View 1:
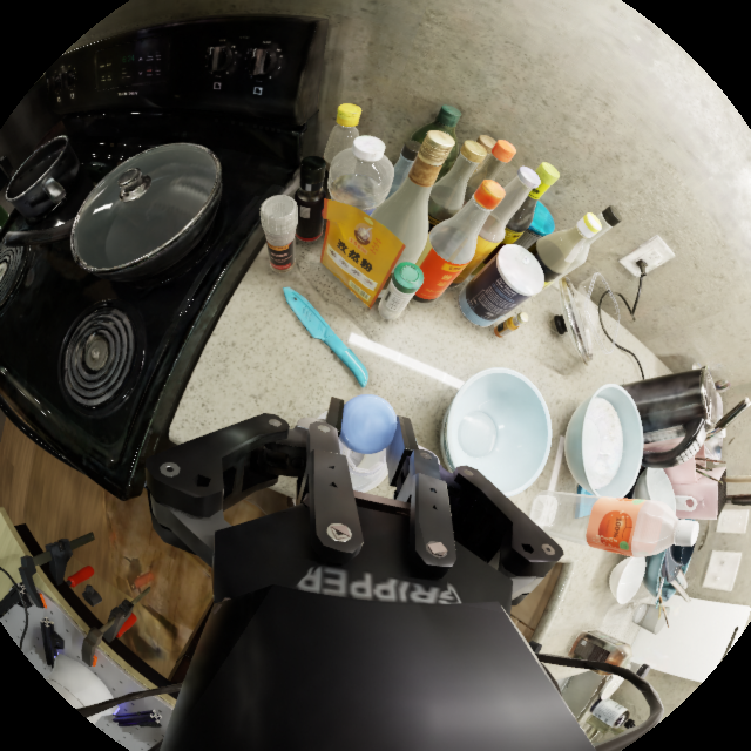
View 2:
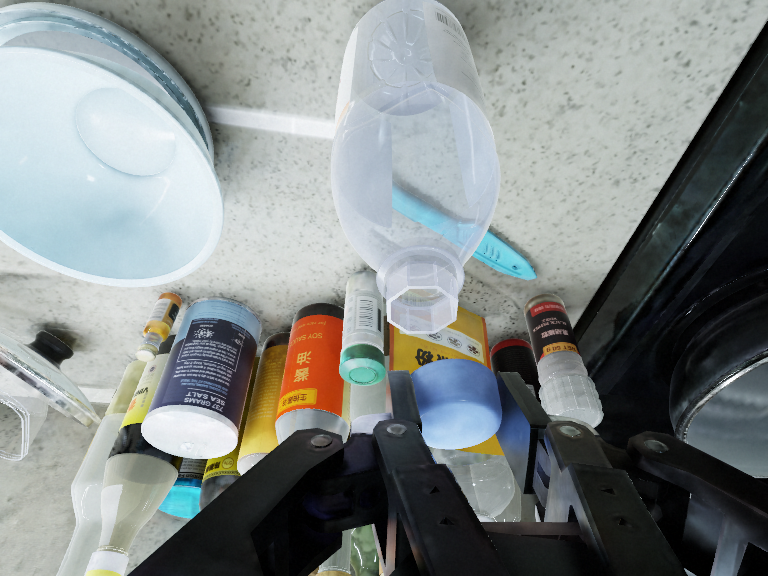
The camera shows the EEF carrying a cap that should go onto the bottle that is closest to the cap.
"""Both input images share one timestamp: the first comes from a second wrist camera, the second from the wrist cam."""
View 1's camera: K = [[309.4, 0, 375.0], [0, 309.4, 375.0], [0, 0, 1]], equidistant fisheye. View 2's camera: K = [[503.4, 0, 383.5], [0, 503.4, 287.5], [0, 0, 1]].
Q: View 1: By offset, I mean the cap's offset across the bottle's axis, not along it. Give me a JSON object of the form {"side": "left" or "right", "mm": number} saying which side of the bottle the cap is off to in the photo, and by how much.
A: {"side": "left", "mm": 6}

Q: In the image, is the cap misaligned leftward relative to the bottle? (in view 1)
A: Yes

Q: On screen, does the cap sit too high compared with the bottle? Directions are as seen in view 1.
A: Yes

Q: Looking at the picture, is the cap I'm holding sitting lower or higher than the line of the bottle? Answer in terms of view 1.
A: higher

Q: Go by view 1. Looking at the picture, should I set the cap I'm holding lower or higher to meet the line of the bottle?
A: lower

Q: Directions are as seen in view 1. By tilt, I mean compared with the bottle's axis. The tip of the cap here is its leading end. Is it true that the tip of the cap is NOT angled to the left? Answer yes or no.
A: yes

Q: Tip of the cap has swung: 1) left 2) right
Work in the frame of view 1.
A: 2

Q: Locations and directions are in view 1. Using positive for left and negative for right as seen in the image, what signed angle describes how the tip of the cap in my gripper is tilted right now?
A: -2°
